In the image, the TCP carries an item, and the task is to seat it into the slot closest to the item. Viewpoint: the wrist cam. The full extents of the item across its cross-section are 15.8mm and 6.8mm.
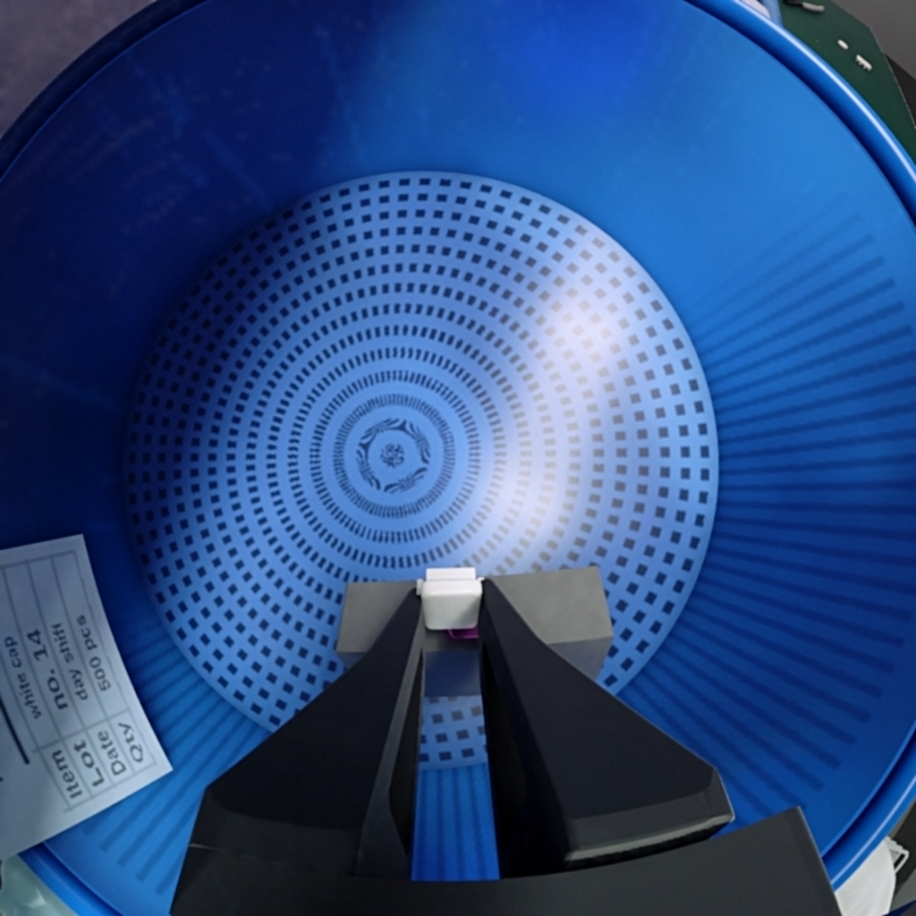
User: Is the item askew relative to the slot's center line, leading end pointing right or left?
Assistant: Left
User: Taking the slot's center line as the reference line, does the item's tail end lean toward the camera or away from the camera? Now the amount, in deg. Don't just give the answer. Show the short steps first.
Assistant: If it were straight, the item would be seen about 30° from end-on
It's seen about 21° from end-on
Its tail end leans 30 - 21 = 9° toward the camera, so its leading end points away from the camera
Answer: Toward, 9°
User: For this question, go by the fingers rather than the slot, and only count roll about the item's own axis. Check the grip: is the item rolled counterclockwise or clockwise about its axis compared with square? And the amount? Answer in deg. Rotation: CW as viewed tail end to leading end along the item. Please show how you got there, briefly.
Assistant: Across its leading end, its midline runs from (426, 618) to (475, 617)
Square in the fingers, that would run from (426, 618) to (475, 618)
So it's rolled about 1° counterclockwise
Answer: Counterclockwise, 1°
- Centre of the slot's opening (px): (477, 624)
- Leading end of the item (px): (450, 618)
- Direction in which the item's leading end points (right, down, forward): [-0.02, 0.66, 0.75]
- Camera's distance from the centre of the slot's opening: 12.7 cm
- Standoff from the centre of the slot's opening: 4.9 mm
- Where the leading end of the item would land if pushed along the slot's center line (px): (452, 626)
